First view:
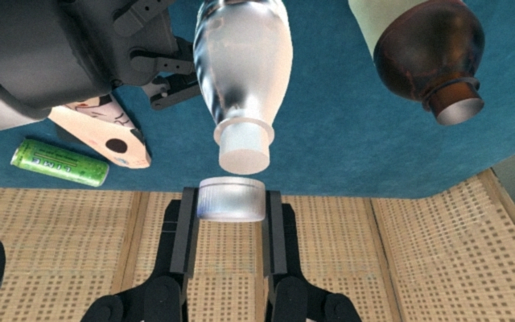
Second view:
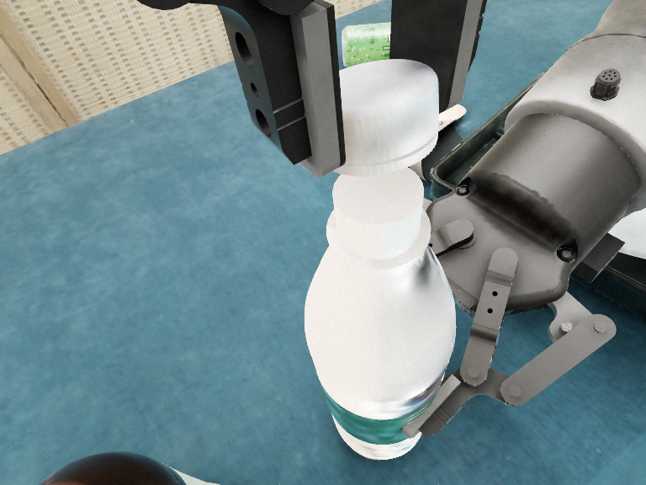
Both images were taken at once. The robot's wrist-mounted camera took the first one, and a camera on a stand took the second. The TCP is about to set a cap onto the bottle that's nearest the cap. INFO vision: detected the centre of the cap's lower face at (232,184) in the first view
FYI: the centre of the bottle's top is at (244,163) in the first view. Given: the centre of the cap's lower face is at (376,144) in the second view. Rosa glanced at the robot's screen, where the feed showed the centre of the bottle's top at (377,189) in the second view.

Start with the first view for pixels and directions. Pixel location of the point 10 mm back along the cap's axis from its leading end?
(231,204)

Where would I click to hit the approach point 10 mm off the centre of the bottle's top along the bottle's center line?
(244,181)

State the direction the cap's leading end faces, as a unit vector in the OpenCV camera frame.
[0.01, -0.95, 0.32]

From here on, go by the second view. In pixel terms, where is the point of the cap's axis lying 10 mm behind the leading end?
(371,109)

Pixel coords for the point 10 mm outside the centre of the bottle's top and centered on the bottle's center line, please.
(377,162)

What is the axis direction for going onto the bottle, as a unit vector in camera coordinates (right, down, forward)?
[0.11, 0.61, 0.79]

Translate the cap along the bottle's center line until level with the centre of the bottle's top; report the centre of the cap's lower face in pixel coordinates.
(376,168)

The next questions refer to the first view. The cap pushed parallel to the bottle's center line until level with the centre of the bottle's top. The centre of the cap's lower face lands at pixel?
(233,169)

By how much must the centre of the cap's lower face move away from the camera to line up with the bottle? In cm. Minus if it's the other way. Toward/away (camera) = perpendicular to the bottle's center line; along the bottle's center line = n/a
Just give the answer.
-0.67

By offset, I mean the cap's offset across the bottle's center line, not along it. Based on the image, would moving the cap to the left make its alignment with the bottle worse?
Yes

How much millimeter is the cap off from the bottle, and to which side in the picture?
5.8 mm to the left

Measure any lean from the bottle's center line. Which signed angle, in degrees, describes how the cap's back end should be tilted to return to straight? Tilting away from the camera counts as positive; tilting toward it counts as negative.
-13°

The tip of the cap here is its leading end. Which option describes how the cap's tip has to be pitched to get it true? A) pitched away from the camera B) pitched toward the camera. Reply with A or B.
A

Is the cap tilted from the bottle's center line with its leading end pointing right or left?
right

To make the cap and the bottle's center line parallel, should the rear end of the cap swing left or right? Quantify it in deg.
2 degrees right

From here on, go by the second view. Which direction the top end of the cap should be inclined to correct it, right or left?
It should be inclined to the right.

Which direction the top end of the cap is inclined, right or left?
It is inclined to the left.

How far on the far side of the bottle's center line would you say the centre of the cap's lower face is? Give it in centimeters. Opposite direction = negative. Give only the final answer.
0.89

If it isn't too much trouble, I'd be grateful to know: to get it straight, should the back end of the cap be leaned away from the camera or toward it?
Toward
